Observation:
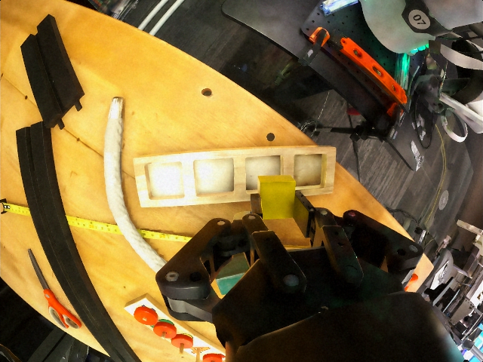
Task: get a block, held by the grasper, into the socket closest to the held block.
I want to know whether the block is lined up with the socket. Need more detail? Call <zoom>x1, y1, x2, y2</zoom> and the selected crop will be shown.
<zoom>220, 130, 320, 230</zoom>
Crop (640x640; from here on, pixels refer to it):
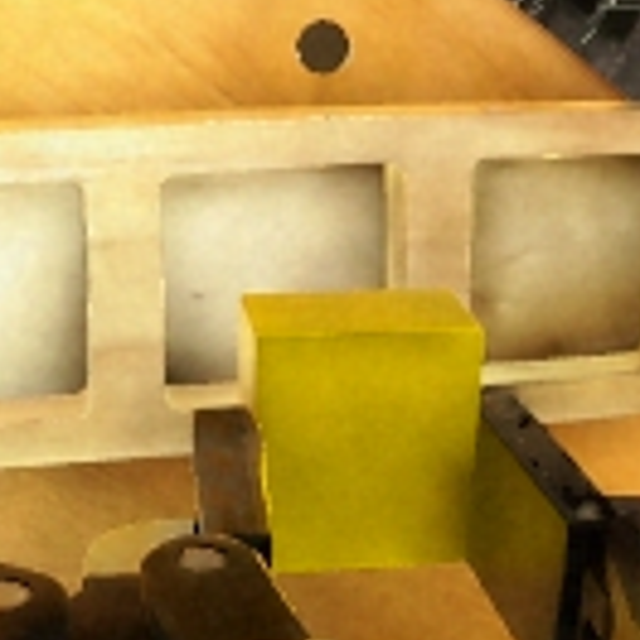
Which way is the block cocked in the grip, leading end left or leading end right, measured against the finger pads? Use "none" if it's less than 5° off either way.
none
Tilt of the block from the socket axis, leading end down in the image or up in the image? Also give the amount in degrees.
Up, 4°
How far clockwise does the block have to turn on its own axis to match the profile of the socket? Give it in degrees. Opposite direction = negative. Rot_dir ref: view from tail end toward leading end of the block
-1
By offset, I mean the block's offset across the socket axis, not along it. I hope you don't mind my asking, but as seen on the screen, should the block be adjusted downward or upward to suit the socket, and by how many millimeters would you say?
Upward, 8.1 mm
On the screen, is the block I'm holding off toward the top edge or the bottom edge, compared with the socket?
bottom
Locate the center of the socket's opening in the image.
[285, 287]
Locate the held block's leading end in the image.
[343, 405]
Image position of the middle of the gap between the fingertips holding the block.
[354, 461]
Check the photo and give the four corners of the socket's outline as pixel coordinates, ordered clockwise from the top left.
[156, 173], [404, 161], [403, 392], [166, 412]
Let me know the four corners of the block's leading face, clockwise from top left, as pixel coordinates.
[239, 292], [452, 286], [437, 507], [237, 518]
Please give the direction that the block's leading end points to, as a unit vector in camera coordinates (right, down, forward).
[-0.04, -0.32, 0.95]
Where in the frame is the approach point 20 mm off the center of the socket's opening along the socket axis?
[317, 317]
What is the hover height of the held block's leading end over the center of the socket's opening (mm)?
36.1 mm
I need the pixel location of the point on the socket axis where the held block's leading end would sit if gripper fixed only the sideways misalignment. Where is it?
[347, 346]
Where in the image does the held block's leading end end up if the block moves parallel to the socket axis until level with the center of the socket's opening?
[283, 336]
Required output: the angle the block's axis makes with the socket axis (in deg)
6°
